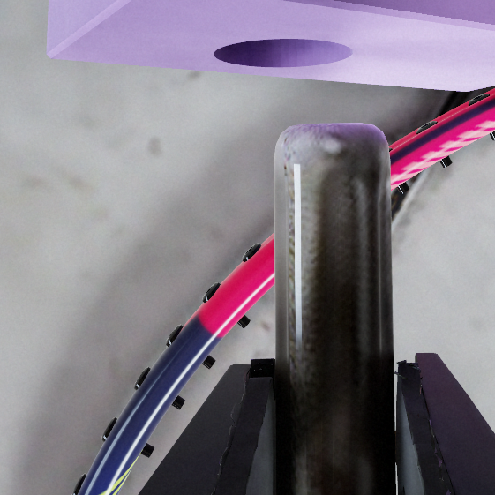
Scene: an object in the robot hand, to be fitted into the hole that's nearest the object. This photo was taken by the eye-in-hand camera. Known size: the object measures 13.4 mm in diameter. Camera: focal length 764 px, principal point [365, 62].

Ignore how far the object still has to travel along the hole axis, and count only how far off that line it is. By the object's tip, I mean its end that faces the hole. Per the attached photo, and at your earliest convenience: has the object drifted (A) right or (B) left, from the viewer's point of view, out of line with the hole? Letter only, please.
A
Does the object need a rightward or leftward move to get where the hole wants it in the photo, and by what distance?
Leftward, 5.5 mm
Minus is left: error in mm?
5.5 mm
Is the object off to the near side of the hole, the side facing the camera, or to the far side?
near
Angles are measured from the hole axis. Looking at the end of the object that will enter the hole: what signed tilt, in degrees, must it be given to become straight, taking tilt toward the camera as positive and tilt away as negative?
-7.1°
